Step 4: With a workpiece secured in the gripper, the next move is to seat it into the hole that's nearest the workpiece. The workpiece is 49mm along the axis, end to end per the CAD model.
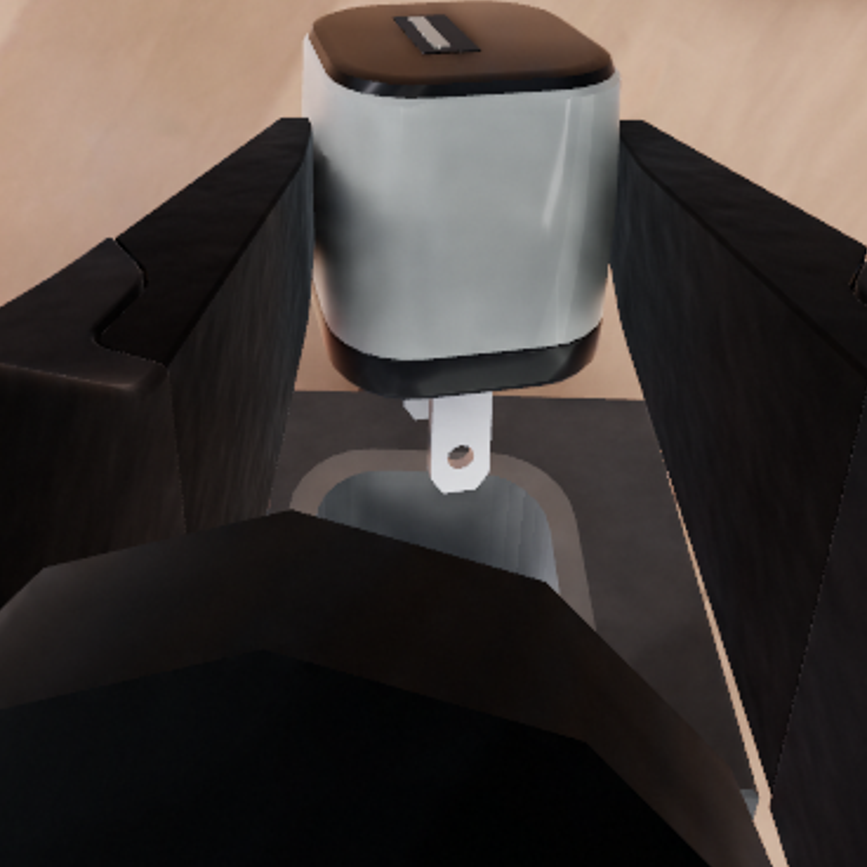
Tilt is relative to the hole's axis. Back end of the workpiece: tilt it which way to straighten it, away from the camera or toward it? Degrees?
Toward the camera, 10°

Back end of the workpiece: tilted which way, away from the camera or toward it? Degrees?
Away from the camera, 10°

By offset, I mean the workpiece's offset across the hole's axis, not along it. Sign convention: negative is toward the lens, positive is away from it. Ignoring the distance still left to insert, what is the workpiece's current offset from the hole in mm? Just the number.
-5.5

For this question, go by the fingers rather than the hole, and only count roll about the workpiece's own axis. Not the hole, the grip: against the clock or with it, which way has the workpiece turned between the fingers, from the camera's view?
against
